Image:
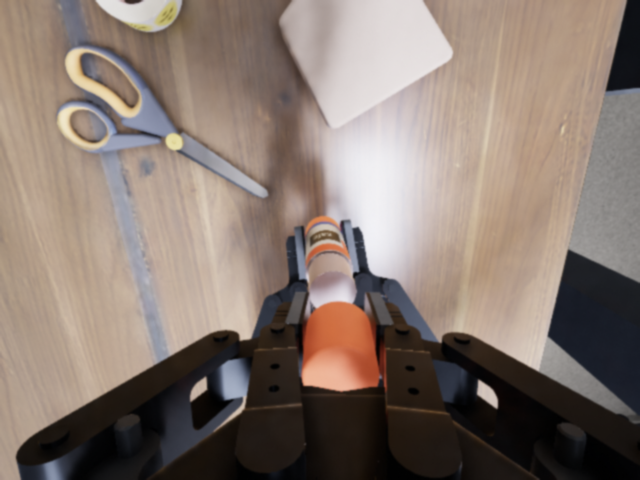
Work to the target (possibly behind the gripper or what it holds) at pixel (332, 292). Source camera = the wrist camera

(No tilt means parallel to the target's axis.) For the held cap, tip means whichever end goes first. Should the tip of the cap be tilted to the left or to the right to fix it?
The tip should be tilted to the left.

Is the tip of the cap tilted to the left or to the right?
The tip is tilted to the right.

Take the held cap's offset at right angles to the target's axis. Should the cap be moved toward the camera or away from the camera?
toward the camera
